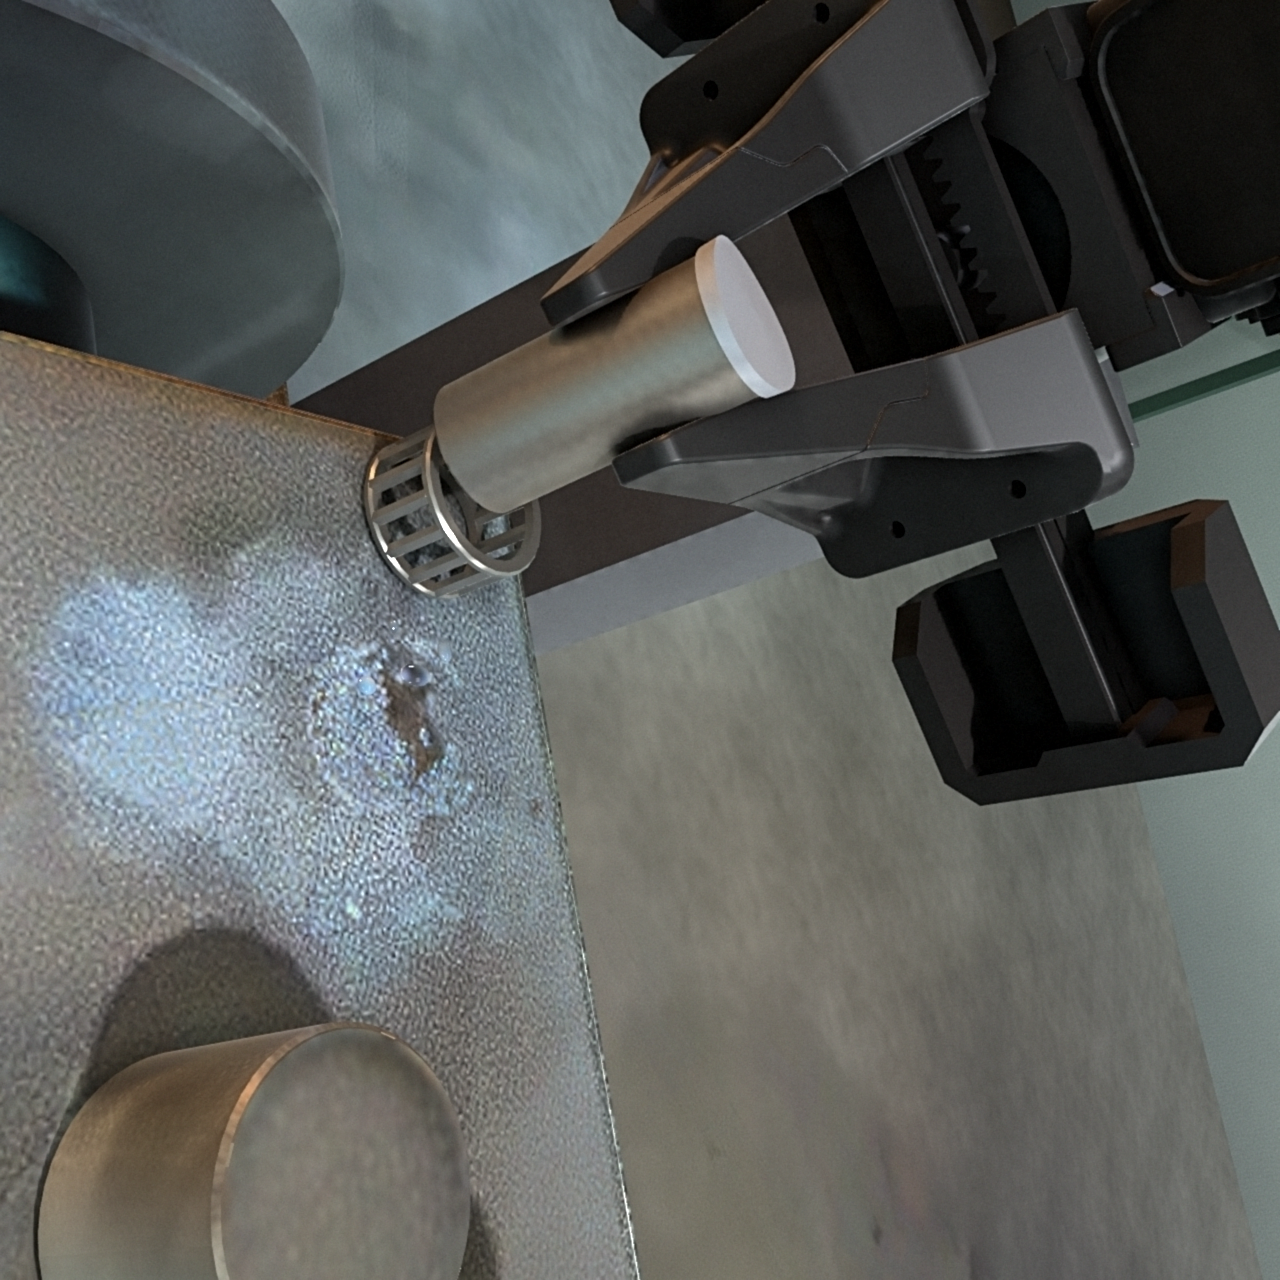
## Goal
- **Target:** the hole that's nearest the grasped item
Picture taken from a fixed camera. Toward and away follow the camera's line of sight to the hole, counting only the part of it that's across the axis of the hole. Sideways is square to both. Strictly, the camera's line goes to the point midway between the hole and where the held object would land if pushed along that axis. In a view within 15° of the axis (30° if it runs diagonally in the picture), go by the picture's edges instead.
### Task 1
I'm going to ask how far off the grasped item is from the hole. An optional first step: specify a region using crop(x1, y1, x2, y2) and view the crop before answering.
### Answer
crop(290, 180, 850, 740)
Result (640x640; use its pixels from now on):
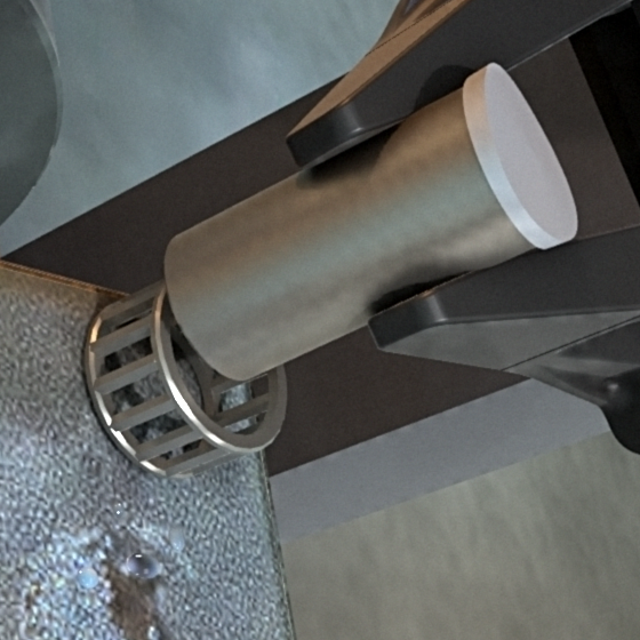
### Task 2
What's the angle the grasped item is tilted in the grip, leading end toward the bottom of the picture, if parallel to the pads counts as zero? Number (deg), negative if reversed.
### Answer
0
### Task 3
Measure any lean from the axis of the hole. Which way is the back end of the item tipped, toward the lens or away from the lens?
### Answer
Away from the lens
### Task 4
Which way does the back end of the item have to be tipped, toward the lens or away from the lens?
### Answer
Toward the lens
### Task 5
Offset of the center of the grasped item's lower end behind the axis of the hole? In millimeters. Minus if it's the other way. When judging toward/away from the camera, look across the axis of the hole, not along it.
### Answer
-1.1
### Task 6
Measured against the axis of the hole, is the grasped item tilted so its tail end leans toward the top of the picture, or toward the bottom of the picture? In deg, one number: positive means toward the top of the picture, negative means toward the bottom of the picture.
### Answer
+1
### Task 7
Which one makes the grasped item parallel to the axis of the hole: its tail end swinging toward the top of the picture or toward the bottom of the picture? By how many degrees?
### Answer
Down, 1°
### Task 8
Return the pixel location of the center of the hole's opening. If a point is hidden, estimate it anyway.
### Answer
(225, 358)
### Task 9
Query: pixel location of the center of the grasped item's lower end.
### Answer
(211, 308)
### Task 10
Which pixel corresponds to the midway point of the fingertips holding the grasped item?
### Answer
(354, 245)
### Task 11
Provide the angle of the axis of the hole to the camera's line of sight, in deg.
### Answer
54°
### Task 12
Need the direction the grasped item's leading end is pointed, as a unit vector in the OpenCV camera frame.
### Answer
[-0.84, 0.33, 0.42]
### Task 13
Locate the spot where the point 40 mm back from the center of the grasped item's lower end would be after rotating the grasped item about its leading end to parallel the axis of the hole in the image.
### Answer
(474, 186)
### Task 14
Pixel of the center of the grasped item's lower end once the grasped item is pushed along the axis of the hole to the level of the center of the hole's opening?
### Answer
(199, 314)
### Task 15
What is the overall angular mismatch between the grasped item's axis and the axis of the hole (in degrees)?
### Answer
8°
